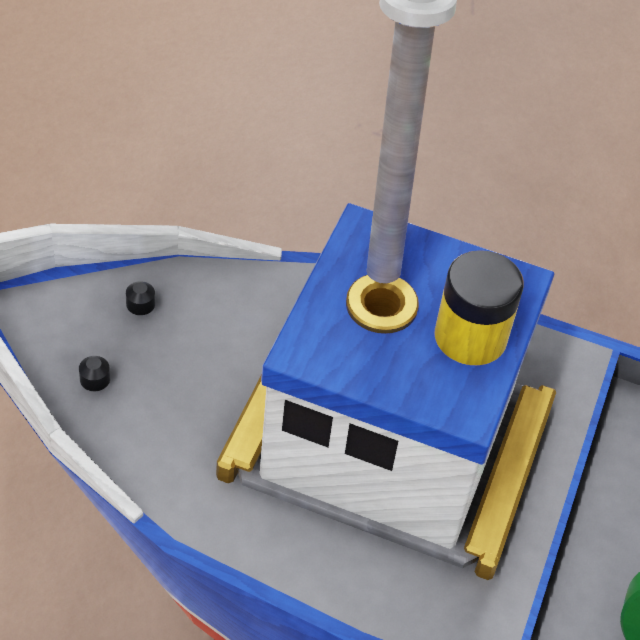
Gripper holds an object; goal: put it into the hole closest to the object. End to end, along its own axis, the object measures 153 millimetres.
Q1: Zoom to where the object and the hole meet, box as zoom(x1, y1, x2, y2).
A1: zoom(300, 200, 440, 340)
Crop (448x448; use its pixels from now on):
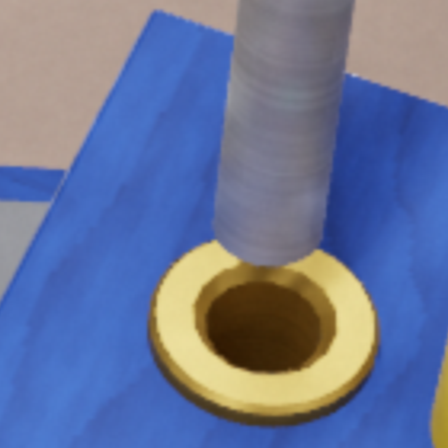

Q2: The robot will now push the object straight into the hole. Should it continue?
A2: Not yet. Swing the object's upper end 7 degrees towards the camera, pivoting on its lower end. Shift the object 0.9 mm right and 3.0 mm towards the camera. Then guide it straight in.
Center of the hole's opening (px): (265, 318)
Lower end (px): (265, 246)
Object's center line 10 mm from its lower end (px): (278, 143)
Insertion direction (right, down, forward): [-0.08, 0.62, 0.78]
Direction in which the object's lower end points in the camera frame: [-0.06, 0.71, 0.70]
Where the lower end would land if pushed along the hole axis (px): (258, 285)
